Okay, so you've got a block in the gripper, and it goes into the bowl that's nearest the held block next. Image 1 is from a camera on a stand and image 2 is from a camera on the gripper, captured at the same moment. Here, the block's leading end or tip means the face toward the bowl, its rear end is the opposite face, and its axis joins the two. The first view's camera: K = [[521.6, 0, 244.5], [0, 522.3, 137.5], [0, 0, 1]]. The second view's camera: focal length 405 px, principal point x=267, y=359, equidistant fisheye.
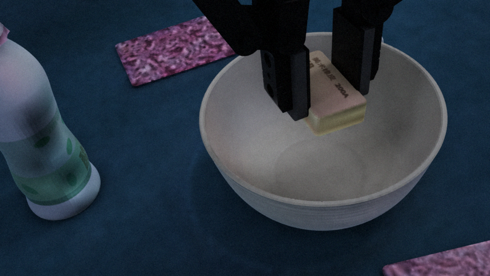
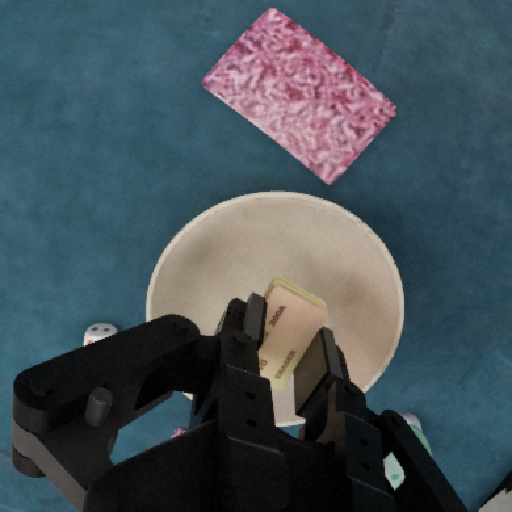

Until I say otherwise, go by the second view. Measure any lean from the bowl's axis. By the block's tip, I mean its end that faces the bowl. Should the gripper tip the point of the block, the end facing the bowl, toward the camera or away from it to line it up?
Toward the camera
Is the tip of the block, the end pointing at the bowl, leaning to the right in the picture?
Yes
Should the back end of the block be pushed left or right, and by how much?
Right, 2°
